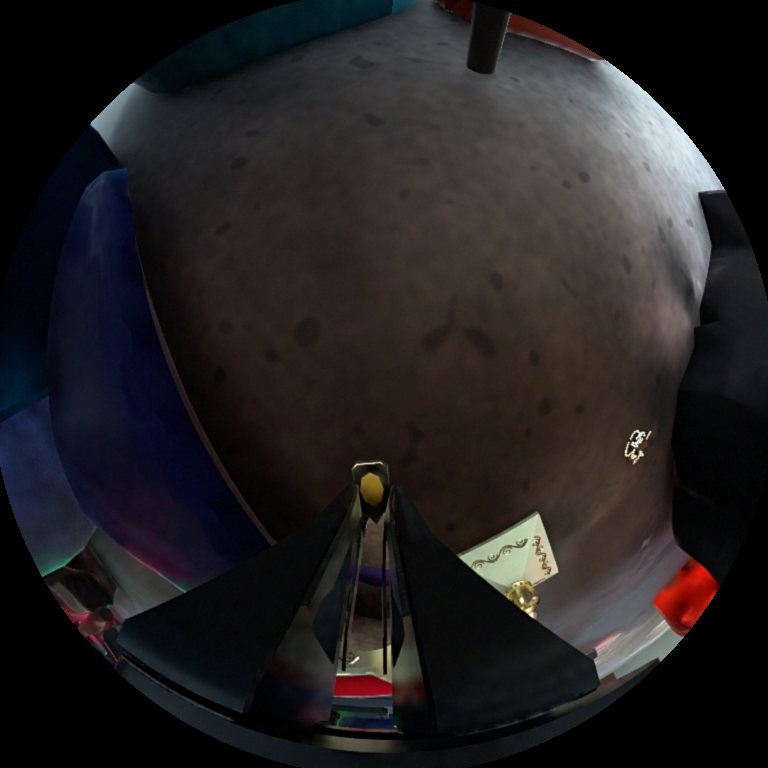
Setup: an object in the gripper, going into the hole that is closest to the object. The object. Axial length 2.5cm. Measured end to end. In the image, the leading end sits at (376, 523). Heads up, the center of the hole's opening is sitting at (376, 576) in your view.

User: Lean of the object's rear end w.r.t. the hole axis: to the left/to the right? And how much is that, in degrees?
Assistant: 17 degrees left

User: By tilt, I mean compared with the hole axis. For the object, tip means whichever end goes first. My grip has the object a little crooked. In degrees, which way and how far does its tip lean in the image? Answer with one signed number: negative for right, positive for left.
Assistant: -17°

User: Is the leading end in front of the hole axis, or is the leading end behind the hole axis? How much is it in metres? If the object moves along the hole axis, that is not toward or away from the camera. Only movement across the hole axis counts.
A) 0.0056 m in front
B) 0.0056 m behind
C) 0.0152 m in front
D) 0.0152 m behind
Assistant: B

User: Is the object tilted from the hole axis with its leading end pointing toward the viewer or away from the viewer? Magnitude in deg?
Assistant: 5 degrees toward

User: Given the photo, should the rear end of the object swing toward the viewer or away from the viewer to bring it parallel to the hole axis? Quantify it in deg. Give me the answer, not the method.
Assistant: 5 degrees toward
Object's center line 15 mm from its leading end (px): (372, 487)
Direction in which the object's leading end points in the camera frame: [0.09, 0.99, 0.08]
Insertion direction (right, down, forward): [-0.19, 0.96, 0.21]
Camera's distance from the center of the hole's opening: 11.6 cm
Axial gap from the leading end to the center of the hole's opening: 0.0245 m
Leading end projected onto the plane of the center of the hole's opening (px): (366, 563)
